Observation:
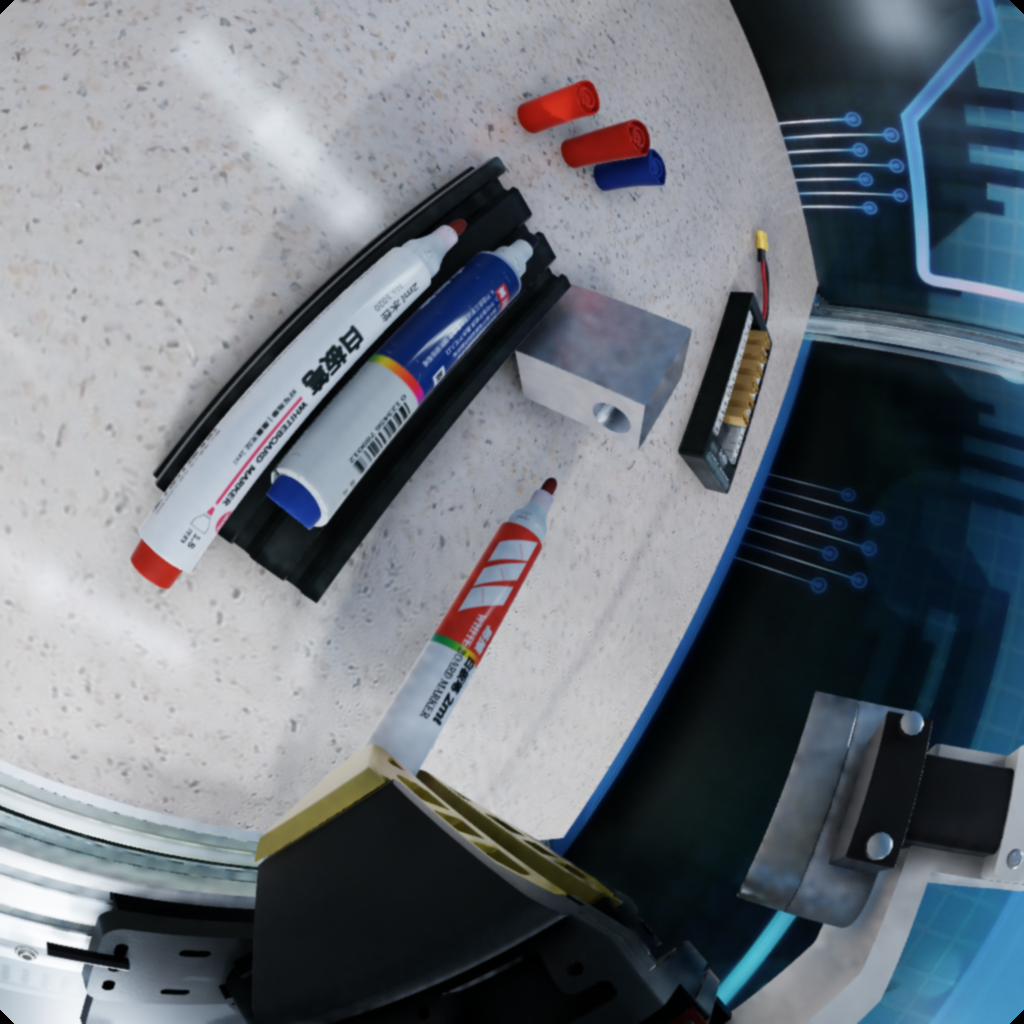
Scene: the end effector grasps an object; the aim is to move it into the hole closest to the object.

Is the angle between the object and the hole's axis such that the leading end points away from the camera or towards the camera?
Away

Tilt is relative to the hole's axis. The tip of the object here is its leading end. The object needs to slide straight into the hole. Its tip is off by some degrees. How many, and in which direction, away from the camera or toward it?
14 degrees, away from the camera.

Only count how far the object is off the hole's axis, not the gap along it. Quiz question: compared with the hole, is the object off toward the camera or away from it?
Toward it

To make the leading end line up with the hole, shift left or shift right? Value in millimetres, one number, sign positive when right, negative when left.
5

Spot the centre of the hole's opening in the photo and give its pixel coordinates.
[611, 418]

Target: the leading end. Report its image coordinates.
[553, 478]

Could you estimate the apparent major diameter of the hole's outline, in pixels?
43

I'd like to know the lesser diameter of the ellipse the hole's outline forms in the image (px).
22

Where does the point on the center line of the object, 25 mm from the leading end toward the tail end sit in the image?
[522, 534]

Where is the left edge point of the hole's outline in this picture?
[593, 406]

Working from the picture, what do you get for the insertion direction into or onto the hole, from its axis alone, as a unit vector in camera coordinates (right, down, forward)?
[0.55, -0.79, 0.27]

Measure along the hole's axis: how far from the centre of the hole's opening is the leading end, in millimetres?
34 mm

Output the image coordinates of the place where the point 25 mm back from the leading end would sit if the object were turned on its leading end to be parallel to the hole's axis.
[513, 537]

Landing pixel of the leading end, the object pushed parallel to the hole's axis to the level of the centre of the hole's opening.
[601, 409]
